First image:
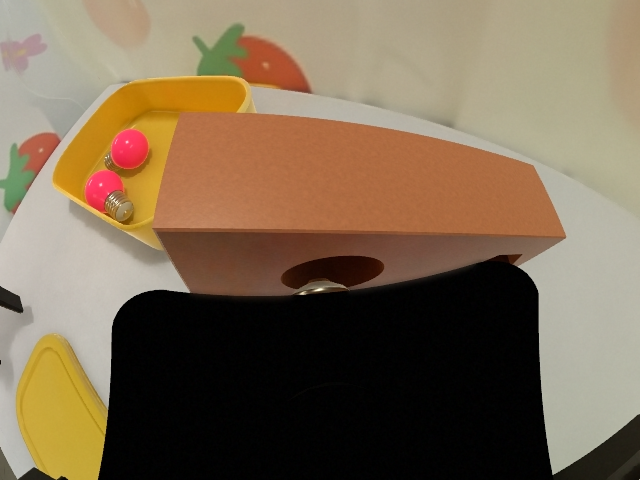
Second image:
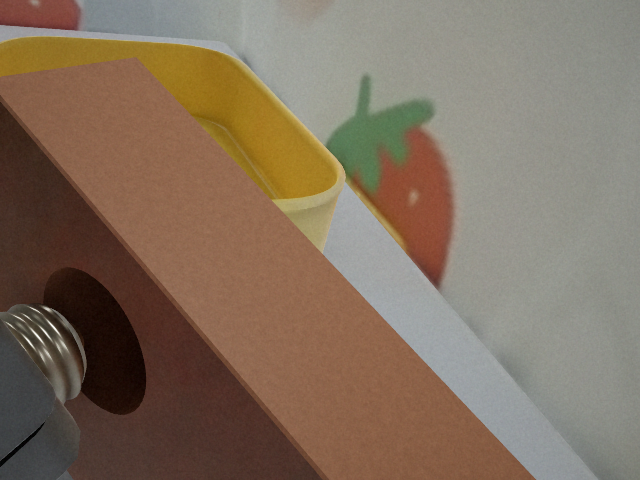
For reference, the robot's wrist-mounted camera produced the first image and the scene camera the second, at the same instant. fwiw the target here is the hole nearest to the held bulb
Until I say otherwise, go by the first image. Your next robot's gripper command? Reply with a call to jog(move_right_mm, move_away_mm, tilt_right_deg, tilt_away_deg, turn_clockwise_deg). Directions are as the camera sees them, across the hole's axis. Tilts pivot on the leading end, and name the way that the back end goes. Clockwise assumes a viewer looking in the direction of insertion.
jog(5.3, -1.6, 0, -3, 0)
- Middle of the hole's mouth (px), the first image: (332, 276)
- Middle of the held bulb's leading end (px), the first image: (318, 279)
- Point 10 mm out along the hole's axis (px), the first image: (336, 303)
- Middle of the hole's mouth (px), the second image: (92, 342)
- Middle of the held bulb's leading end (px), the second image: (77, 334)
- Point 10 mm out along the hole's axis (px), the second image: (53, 362)
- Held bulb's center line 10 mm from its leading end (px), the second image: (38, 355)
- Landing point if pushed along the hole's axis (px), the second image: (77, 334)
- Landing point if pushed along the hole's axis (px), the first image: (318, 279)
